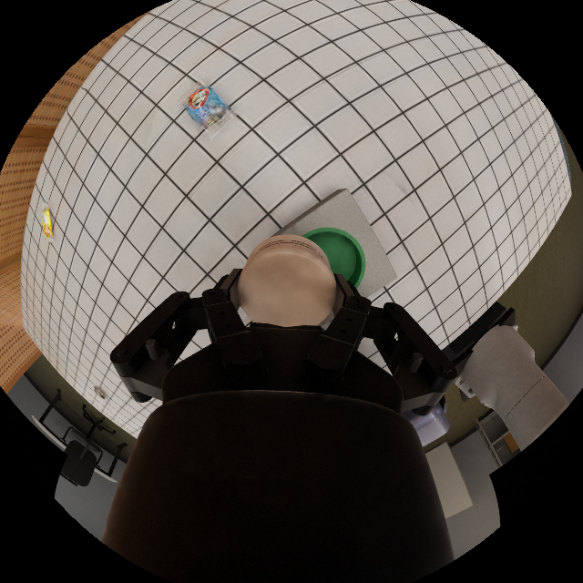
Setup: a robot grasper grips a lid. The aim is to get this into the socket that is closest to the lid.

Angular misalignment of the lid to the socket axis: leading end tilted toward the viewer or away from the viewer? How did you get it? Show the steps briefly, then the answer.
If it were straight, the lid would be seen about 21° from end-on
It's seen about 27° from end-on
Its back end leans 27 - 21 = 6° away from the viewer, so its leading end points toward the viewer
Final answer: Toward

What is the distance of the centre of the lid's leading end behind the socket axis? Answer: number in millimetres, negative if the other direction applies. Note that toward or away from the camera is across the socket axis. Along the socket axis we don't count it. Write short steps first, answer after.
Leading end at (287,275), socket at (326,268)
Gap along the axis ≈ 30.2 mm
Pushed straight in, it lands at (287,263)
Its miss has a component of 14.3 px toward the viewer
Scale that way ≈ 1.06 px/mm
Offset = 14.3 / 1.06 = 13.5 mm
Final answer: -13.5
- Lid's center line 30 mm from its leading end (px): (286,297)
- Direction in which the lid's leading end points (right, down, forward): [0.01, -0.52, 0.85]
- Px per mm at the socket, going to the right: 1.1
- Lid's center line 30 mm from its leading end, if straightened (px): (287,292)
